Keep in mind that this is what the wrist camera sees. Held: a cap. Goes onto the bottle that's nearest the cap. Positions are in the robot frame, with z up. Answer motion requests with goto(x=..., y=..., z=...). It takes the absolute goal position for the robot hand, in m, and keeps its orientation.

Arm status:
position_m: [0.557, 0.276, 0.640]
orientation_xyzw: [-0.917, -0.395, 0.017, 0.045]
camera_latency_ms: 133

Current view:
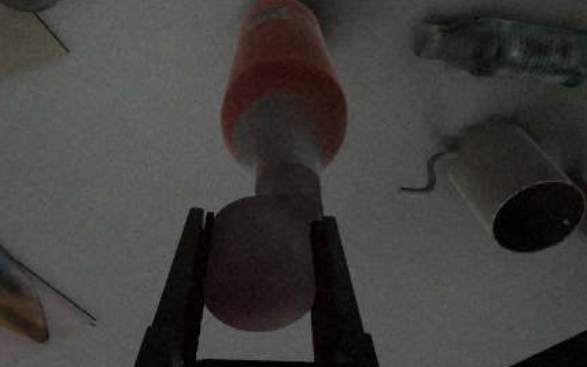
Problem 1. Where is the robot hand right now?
[0.557, 0.276, 0.640]
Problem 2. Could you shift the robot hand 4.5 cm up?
goto(x=0.557, y=0.276, z=0.685)
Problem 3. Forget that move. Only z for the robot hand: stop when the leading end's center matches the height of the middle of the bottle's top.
goto(x=0.557, y=0.276, z=0.626)
